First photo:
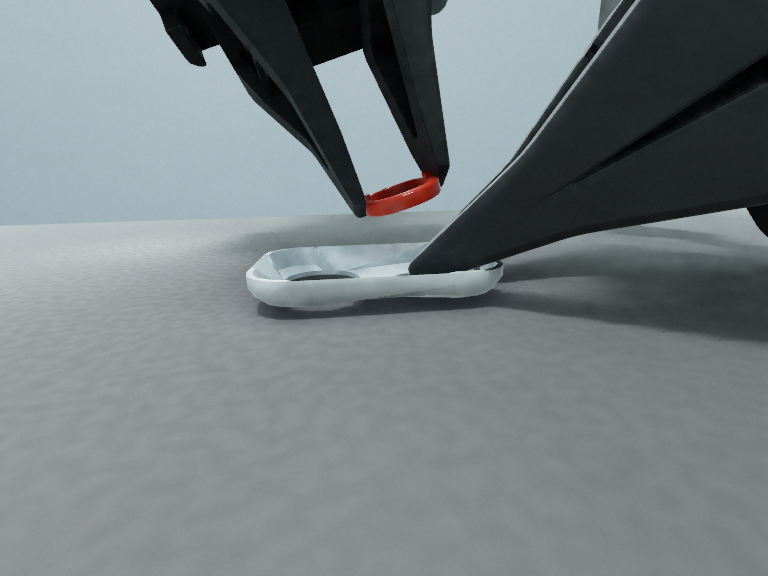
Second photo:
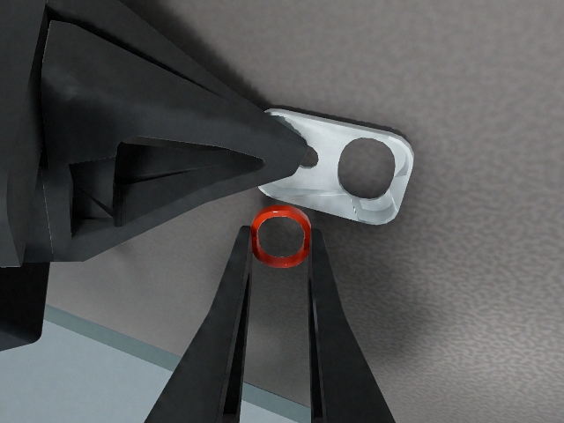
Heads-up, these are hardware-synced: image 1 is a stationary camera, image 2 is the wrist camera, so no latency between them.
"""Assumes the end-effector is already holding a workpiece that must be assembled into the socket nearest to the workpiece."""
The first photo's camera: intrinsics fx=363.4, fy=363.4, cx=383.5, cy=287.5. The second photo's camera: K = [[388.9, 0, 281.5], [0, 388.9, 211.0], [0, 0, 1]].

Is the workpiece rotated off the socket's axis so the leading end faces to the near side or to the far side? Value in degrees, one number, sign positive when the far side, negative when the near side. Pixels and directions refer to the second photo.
8

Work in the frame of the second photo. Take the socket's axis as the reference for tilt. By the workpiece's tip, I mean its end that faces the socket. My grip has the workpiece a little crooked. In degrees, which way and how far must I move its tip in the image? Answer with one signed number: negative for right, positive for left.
-17°

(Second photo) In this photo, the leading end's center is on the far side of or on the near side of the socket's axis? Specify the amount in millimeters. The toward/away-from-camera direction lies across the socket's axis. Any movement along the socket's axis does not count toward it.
far side, 26.1 mm
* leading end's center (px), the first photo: [402, 202]
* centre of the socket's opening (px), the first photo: [374, 259]
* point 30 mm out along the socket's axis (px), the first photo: [369, 118]
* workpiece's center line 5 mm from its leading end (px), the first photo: [396, 185]
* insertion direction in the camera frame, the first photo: [0.02, 0.96, 0.28]
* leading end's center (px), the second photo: [281, 234]
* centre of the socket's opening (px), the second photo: [325, 170]
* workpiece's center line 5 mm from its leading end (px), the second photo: [280, 244]
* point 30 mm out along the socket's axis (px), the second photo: [296, 229]
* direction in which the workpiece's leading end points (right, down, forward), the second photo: [0.03, -0.64, 0.76]
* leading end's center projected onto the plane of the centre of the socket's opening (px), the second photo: [291, 214]
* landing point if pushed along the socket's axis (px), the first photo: [402, 241]
